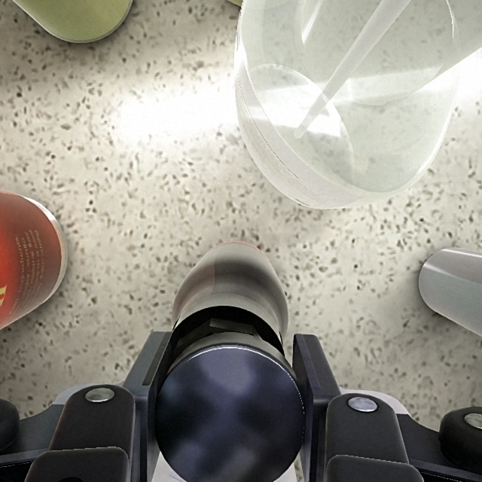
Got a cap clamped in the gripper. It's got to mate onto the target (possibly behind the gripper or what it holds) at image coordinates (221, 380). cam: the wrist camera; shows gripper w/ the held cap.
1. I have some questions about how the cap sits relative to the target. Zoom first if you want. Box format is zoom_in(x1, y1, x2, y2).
zoom_in(120, 220, 370, 470)
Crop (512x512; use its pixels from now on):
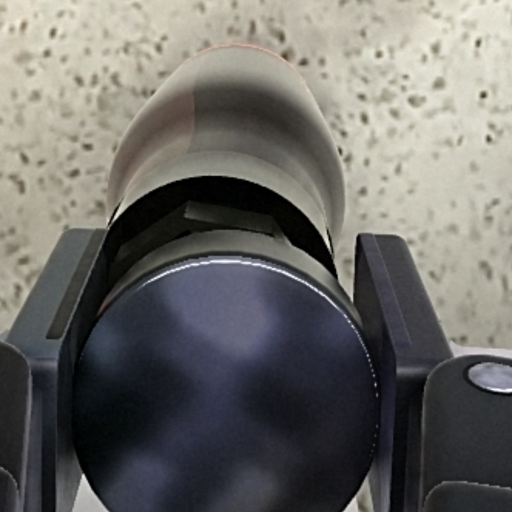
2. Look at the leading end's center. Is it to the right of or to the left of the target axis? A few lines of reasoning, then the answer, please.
Leading end at (228, 368), target at (209, 329)
Gap along the axis ≈ 2.9 mm
Pushed straight on, it lands at (229, 358)
Its miss has a component of 22.7 px to the right
Scale that way ≈ 8.51 px/mm
Offset = 22.7 / 8.51 = 2.7 mm
So: right
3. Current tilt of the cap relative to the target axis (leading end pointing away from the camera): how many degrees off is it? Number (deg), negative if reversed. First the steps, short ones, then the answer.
Leading end at (228, 368)
10 mm back along its center line: (225, 402)
If it were straight, that would be at (225, 407)
The difference has a component of 4.8 px nearer to the camera
At about 9.29 px/mm, that's 4.8 / 9.29 = 0.5 mm
Its rear end leans asin(0.5 / 10) = 3° that way, so its leading end points further from the camera
So: +3
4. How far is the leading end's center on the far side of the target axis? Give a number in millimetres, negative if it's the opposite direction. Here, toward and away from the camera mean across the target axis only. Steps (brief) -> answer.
Leading end at (228, 368), target at (209, 329)
Gap along the axis ≈ 2.9 mm
Pushed straight on, it lands at (229, 358)
Its miss has a component of 27.2 px further from the camera
Scale that way ≈ 8.3 px/mm
Offset = 27.2 / 8.3 = 3.3 mm
So: +3.3
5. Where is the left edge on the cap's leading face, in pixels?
(87, 354)
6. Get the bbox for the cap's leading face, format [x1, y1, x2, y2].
[87, 228, 369, 508]
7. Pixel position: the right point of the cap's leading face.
(369, 382)
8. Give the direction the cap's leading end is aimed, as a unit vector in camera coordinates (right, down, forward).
[0.01, -0.02, 1.00]
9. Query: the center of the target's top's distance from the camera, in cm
12.0 cm
